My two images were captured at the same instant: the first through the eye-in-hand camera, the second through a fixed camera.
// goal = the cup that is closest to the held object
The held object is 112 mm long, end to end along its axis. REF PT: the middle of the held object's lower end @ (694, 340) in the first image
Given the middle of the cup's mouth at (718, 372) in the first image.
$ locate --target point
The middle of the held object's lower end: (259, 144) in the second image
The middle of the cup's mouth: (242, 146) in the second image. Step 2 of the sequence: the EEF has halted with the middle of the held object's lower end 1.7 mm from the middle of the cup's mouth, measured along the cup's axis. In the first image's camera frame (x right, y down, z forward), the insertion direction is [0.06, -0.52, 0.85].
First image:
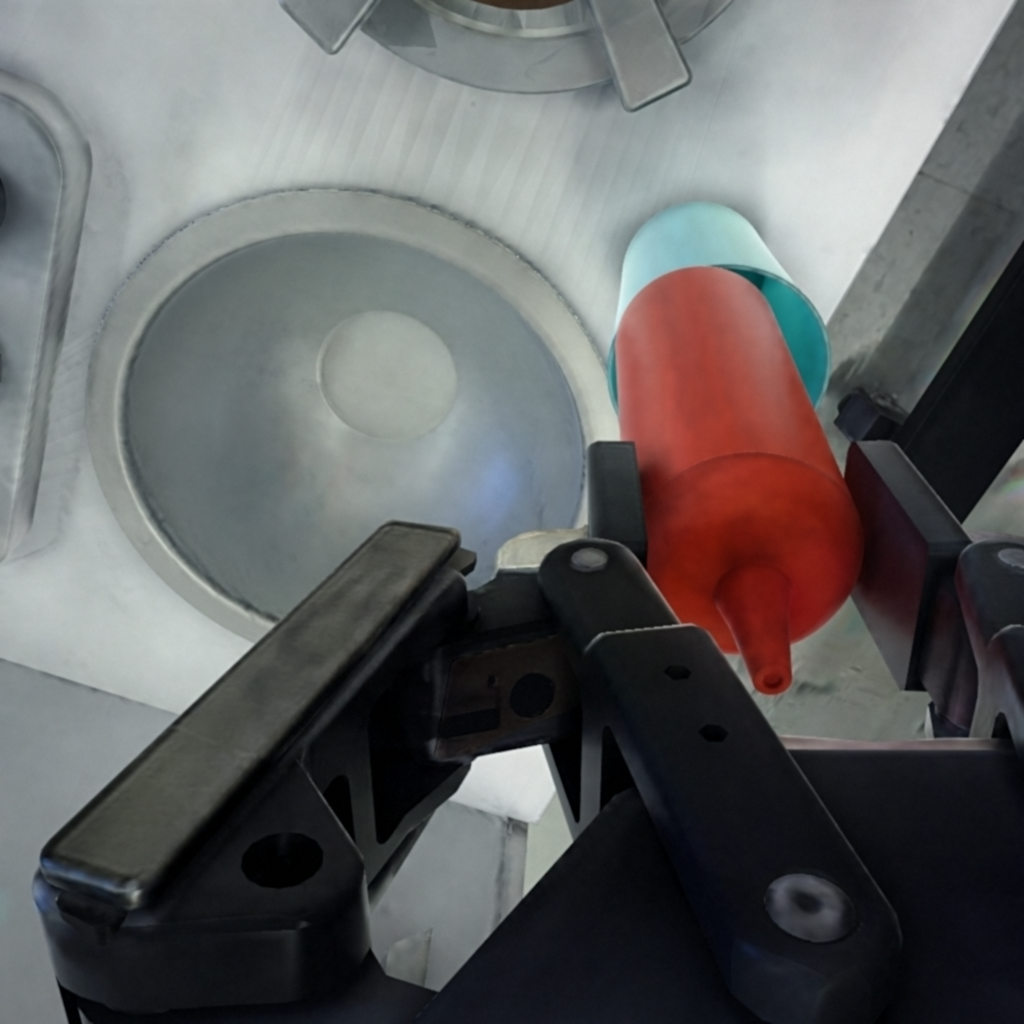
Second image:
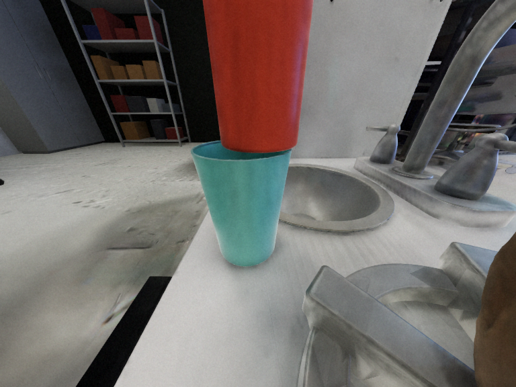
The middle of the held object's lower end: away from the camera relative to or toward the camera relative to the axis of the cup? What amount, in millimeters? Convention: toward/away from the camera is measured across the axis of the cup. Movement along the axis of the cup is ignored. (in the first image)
9.4 mm toward
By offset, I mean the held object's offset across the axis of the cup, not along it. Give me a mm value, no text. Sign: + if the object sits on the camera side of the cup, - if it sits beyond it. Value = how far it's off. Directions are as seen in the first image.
9.4
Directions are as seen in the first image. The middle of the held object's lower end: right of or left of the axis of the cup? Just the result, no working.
left
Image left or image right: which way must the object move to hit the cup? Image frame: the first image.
Image right
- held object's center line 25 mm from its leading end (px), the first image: (706, 389)
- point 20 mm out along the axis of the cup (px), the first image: (727, 412)
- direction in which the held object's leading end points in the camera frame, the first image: [0.06, -0.52, 0.85]
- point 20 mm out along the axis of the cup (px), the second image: (240, 99)
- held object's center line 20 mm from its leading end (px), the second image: (258, 93)
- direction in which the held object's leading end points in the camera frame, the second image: [0.01, 0.88, 0.48]
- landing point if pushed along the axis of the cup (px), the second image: (259, 148)
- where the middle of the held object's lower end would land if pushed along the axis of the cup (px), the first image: (694, 337)
